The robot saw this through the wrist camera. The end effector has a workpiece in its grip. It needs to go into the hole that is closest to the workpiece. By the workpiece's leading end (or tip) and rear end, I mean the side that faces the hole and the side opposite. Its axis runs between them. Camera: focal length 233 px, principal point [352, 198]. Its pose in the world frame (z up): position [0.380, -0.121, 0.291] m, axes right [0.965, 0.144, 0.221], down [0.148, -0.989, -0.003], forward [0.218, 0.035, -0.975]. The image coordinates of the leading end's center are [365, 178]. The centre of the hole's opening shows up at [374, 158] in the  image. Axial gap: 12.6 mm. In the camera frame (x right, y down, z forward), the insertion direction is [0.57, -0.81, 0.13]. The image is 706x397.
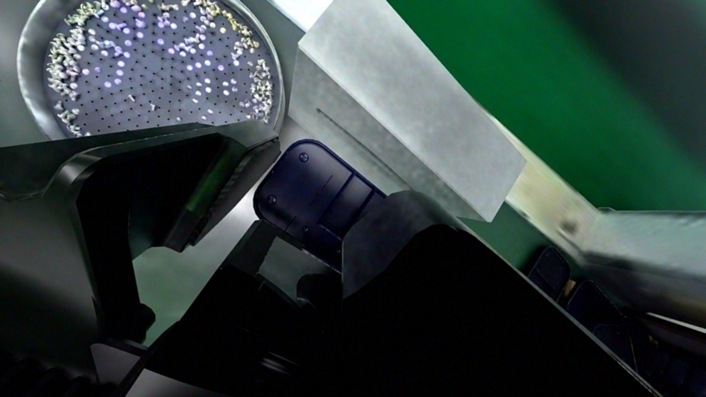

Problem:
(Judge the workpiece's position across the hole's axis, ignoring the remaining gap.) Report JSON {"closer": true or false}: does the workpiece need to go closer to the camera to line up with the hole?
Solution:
{"closer": false}
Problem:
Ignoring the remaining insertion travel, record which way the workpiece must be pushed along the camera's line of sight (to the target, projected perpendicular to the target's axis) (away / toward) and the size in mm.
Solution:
Away, 6.7 mm
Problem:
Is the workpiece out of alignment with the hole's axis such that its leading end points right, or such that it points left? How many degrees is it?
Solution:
0°
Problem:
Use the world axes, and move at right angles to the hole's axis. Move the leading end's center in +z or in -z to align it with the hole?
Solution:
-z
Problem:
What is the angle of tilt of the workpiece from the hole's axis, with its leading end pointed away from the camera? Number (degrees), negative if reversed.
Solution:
1
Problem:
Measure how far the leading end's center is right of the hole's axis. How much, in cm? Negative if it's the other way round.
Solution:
0.20
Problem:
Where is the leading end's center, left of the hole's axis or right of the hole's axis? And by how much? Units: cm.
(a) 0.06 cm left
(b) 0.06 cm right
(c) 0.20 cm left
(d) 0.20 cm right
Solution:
d
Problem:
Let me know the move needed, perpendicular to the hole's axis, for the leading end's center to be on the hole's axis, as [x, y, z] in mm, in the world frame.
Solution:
[-0.8, 0.4, -6.9]
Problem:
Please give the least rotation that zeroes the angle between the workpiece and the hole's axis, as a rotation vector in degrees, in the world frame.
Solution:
[1, 0, 0]
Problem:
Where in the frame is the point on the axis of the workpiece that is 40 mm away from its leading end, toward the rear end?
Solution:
[313, 252]
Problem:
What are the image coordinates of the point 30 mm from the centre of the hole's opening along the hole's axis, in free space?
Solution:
[339, 208]
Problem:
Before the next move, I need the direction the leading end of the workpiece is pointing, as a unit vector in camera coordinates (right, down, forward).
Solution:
[0.56, -0.81, 0.14]
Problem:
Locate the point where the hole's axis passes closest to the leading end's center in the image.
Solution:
[360, 178]
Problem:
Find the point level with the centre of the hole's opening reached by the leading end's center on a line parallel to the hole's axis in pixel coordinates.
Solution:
[381, 156]
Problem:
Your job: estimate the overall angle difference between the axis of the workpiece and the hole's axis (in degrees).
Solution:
1°
